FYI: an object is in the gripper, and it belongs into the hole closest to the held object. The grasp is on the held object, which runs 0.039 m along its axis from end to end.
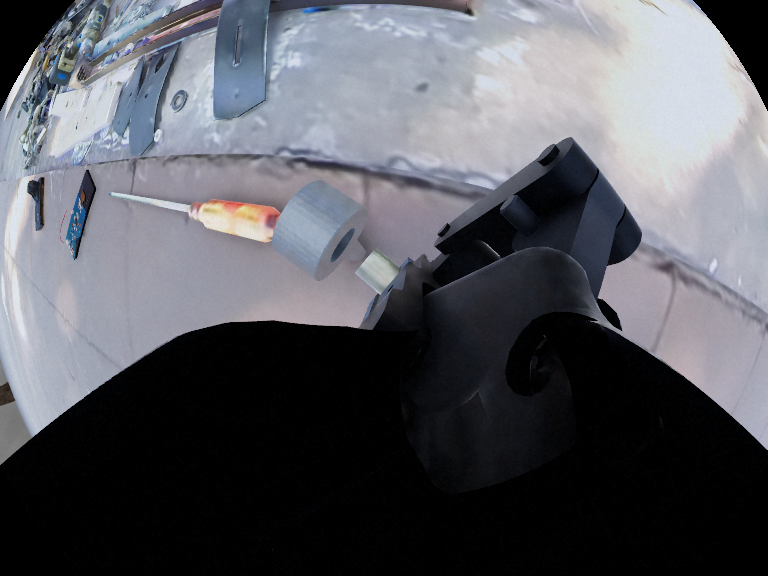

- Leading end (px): x=365, y=260
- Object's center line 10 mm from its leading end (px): x=380, y=273
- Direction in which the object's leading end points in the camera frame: [-0.76, -0.64, -0.10]
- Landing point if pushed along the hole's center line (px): x=342, y=244
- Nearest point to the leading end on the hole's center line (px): x=365, y=261
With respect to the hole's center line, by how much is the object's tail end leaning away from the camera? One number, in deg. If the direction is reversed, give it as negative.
8
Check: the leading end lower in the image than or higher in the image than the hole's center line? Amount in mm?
0 mm
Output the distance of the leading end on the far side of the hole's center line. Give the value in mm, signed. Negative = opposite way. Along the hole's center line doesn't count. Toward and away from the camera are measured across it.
-2
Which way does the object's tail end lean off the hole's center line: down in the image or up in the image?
Down
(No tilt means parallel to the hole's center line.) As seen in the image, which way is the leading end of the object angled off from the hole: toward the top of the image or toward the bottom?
top
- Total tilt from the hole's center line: 10°
